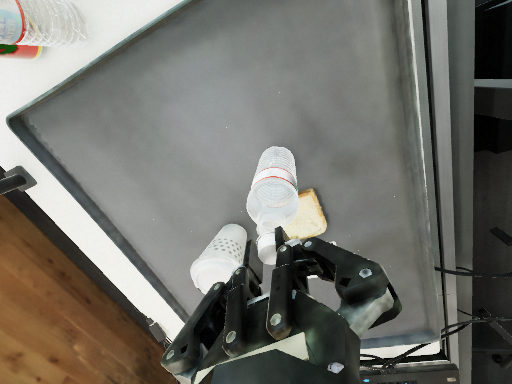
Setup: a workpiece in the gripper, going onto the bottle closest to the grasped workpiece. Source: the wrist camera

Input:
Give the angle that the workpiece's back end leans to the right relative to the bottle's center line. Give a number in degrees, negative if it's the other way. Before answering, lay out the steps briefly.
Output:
Leading end at [270, 242]
10 mm back along its center line: [271, 249]
If it were straight, that would be at [270, 249]
The difference has a component of 1.6 px to the right
At about 1.1 px/mm, that's 1.6 / 1.1 = 1.5 mm
Its back end leans asin(1.5 / 10) = 9° that way, so its leading end points to the left
=> 9
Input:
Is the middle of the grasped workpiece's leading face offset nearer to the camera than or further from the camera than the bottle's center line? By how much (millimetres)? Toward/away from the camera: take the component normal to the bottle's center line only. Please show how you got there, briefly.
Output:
Leading end at [270, 242], bottle at [270, 230]
Gap along the axis ≈ 5.6 mm
Pushed straight on, it lands at [270, 238]
Its miss has a component of 7.8 px further from the camera
Scale that way ≈ 0.82 px/mm
Offset = 7.8 / 0.82 = 9.5 mm
=> 9.5 mm further
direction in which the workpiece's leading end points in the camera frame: [-0.04, -0.49, 0.87]
